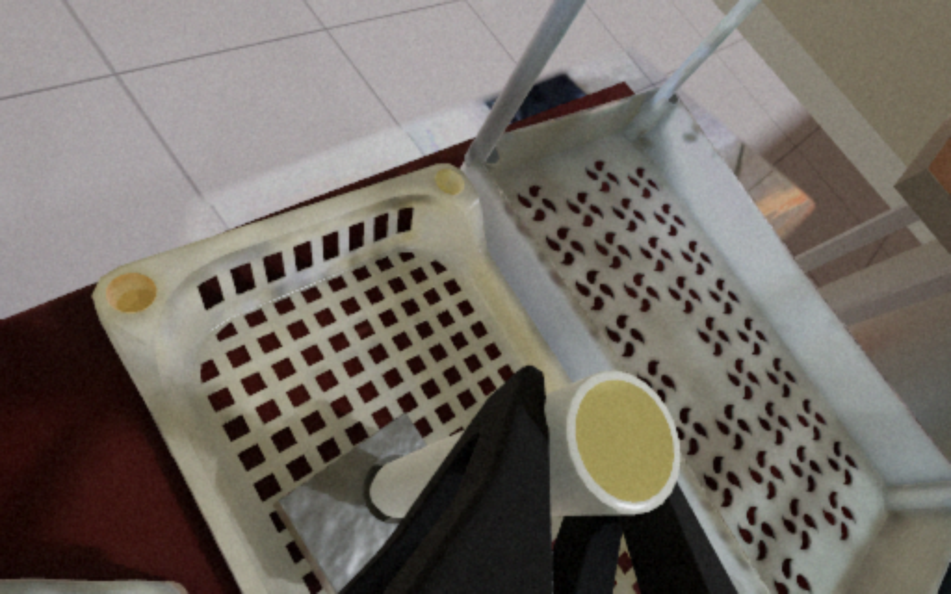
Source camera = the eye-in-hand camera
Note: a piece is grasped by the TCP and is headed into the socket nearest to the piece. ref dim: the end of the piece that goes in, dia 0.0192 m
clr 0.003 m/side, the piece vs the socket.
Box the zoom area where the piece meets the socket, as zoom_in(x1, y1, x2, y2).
zoom_in(320, 350, 510, 540)
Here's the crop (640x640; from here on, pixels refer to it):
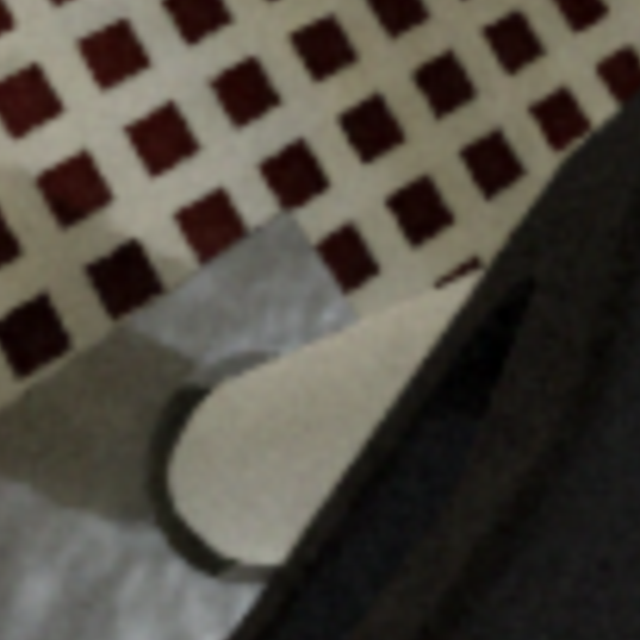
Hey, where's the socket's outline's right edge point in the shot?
(359,467)
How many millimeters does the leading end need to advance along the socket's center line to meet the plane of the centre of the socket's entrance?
Unclear from nearly end-on: probably 0 to 11 mm. A side view would settle it.
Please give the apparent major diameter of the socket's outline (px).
236
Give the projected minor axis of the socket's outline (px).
212
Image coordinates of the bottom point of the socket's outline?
(247,585)
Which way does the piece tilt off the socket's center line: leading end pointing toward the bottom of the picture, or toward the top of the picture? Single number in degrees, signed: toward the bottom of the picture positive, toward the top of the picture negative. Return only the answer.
0
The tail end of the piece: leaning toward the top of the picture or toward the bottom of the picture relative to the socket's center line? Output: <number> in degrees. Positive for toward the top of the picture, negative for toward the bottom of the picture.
0
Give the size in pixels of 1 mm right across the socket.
8.4
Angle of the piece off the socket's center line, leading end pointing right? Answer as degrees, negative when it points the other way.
0
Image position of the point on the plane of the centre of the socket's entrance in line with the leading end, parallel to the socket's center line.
(227,473)
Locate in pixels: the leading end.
(234,472)
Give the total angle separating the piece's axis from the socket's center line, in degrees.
0
